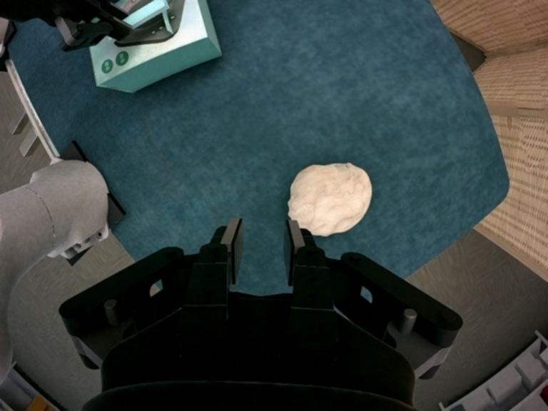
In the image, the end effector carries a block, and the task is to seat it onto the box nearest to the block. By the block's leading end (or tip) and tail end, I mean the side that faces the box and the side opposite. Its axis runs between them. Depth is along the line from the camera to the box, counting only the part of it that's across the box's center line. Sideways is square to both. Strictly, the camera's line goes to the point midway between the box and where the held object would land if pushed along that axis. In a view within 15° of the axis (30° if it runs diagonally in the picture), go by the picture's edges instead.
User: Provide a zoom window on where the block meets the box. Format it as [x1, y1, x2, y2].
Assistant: [50, 0, 270, 220]
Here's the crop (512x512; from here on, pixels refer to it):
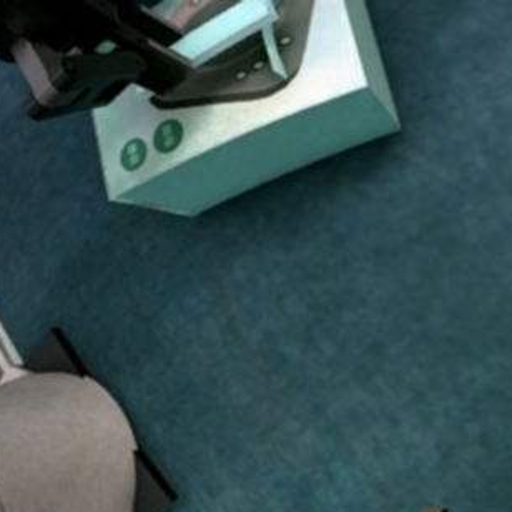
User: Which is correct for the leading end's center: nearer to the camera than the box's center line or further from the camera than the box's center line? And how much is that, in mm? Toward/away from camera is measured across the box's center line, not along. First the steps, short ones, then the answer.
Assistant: Leading end at (205, 47), box at (207, 56)
Gap along the axis ≈ 23.6 mm
Pushed straight on, it lands at (224, 60)
Its miss has a component of 15.8 px nearer to the camera
Scale that way ≈ 1.42 px/mm
Offset = 15.8 / 1.42 = 11.1 mm
Answer: 11.1 mm nearer
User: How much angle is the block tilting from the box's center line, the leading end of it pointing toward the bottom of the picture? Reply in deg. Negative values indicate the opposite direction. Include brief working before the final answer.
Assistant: Leading end at (205, 47)
10 mm back along its center line: (196, 38)
If it were straight, that would be at (196, 41)
The difference has a component of 2.4 px toward the top of the picture
At about 2.04 px/mm, that's 2.4 / 2.04 = 1.2 mm
Its tail end leans asin(1.2 / 10) = 7° that way, so its leading end points toward the bottom of the picture
Answer: 7
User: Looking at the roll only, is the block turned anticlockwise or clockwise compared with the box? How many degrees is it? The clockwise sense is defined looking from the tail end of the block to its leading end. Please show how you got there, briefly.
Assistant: Across its leading end, its midline runs from (142, 89) to (274, 7)
Matched to the box, that would run from (141, 81) to (276, 15)
So it's rolled about 9° anticlockwise
Answer: 9° anticlockwise
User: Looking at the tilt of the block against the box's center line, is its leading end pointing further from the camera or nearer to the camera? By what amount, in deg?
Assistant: 11° nearer
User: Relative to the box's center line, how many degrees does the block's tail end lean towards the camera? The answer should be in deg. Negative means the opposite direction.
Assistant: -11
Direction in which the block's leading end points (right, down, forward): [0.06, -0.09, 0.99]
